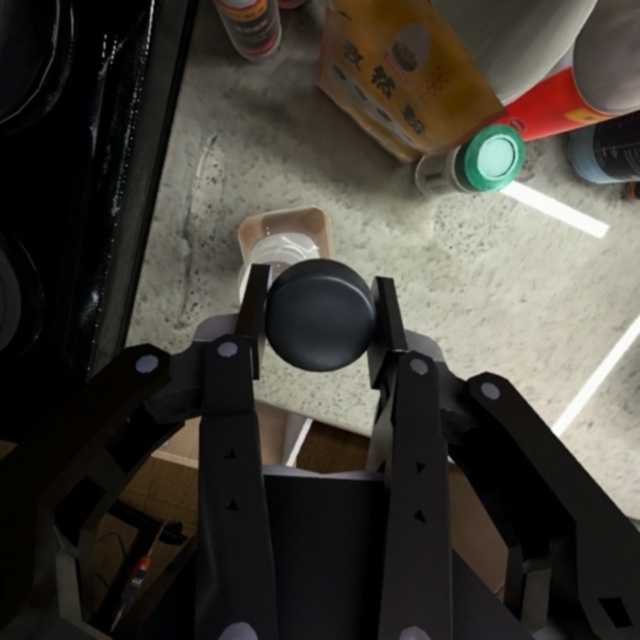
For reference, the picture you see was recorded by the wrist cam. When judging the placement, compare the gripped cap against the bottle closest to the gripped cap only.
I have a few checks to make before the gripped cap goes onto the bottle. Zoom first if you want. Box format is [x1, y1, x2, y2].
[180, 190, 440, 450]
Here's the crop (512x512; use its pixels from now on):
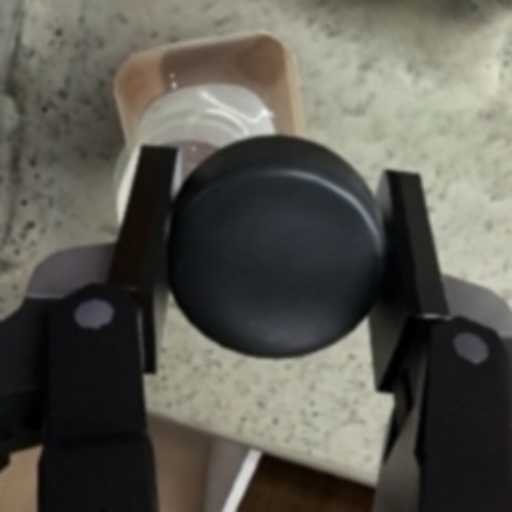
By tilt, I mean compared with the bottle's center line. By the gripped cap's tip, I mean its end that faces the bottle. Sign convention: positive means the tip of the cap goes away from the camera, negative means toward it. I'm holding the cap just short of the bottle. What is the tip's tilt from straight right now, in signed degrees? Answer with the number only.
-6
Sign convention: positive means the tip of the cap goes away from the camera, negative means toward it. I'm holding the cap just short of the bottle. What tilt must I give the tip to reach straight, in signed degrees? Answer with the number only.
6
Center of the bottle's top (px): [189, 212]
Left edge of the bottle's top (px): [115, 202]
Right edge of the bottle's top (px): [261, 221]
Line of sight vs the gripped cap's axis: 24°
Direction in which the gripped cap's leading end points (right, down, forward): [-0.03, -0.43, 0.90]
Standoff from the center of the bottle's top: 15 mm
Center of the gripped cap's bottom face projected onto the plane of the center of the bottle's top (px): [272, 212]
